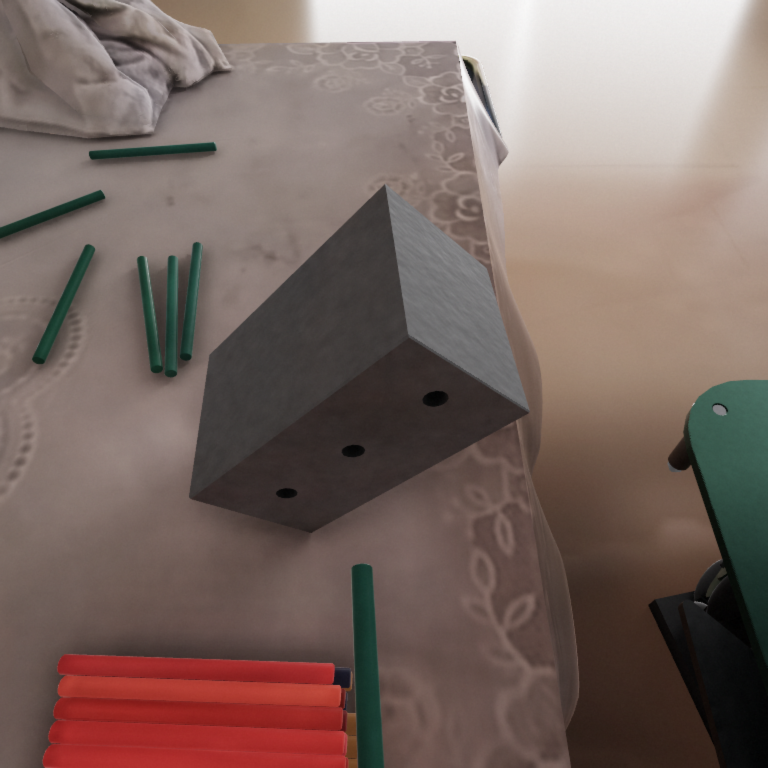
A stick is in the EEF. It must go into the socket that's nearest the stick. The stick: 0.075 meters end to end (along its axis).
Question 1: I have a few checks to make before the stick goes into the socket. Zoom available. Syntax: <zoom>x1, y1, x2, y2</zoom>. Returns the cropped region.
<zoom>190, 410, 500, 720</zoom>
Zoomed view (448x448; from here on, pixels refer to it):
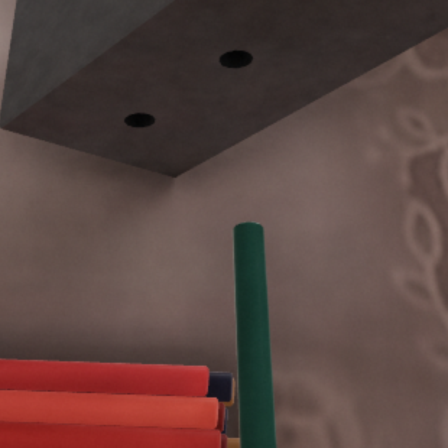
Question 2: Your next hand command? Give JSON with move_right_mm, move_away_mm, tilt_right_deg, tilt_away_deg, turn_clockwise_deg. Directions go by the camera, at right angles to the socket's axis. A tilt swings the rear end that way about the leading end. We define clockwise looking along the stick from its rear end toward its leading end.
{"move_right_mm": -0.3, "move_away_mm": -0.2, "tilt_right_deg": 1, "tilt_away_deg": 2, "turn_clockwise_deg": 0}
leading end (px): (247, 226)
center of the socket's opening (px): (236, 59)
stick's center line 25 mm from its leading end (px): (256, 400)
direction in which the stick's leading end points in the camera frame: [-0.07, -0.77, 0.64]
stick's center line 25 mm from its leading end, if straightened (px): (258, 401)
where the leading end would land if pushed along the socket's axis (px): (237, 59)
